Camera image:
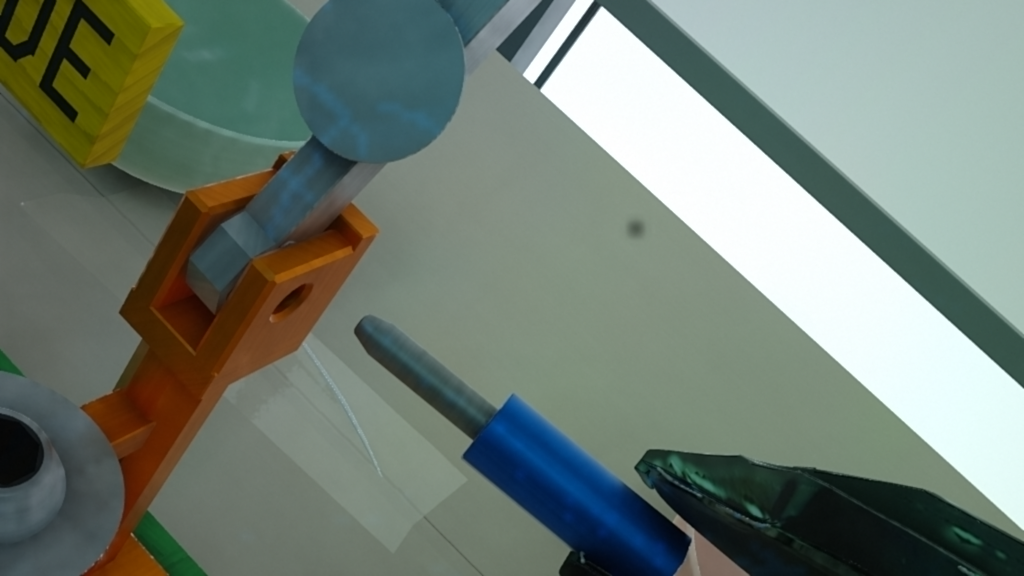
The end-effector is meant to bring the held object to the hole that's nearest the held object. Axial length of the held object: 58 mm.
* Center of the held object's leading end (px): (360, 322)
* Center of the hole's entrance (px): (291, 301)
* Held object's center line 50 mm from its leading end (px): (620, 535)
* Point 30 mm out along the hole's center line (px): (434, 451)
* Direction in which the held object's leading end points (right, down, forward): [-0.78, -0.63, 0.06]
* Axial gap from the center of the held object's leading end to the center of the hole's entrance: 8 mm
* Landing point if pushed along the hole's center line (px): (325, 286)
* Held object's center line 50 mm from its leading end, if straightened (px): (597, 567)
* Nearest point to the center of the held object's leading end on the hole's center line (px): (327, 339)
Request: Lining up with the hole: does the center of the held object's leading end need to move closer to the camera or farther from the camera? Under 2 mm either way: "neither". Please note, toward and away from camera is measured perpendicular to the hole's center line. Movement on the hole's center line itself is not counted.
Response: Closer
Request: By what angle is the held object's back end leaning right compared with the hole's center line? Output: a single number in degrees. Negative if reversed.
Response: 7
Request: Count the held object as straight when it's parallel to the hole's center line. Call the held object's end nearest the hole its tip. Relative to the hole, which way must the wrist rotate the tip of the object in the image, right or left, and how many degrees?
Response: Right, 7 degrees
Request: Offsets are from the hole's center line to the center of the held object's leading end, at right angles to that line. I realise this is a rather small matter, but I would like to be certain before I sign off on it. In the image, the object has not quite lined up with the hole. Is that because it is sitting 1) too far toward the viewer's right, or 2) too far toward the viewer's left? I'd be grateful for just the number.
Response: 1
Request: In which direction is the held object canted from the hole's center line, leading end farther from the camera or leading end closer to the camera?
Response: Closer
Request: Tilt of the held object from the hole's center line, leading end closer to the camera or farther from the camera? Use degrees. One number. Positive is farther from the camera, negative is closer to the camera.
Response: -4
